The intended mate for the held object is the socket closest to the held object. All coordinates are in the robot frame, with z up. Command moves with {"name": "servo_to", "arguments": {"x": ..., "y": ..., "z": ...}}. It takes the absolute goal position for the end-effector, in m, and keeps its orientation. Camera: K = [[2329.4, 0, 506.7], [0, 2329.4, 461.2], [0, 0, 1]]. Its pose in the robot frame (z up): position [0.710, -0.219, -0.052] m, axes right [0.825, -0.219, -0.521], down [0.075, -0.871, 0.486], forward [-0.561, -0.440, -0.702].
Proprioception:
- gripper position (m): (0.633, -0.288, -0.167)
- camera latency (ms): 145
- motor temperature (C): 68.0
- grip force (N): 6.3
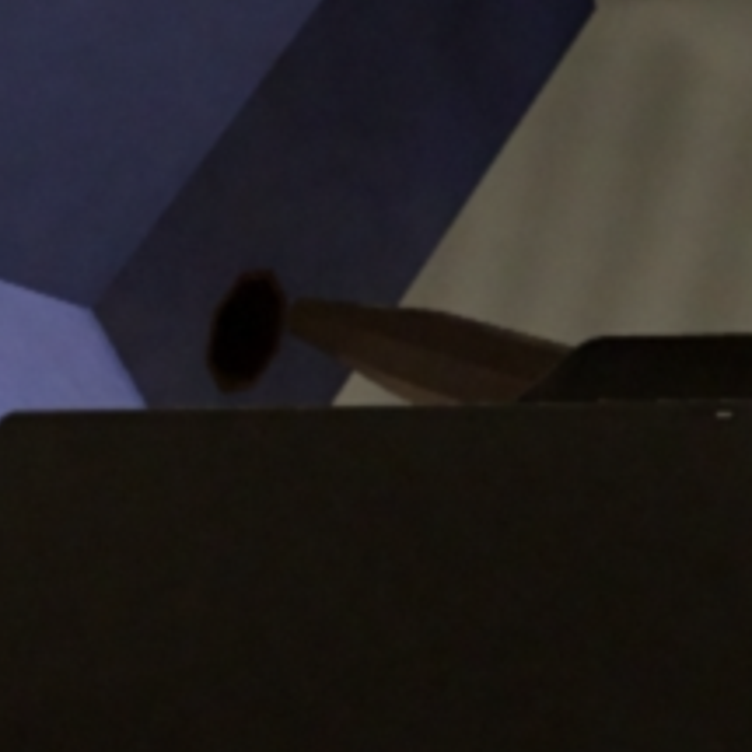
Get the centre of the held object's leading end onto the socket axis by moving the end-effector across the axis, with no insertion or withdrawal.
{"name": "servo_to", "arguments": {"x": 0.632, "y": -0.291, "z": -0.167}}
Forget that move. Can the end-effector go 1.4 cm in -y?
{"name": "servo_to", "arguments": {"x": 0.633, "y": -0.302, "z": -0.167}}
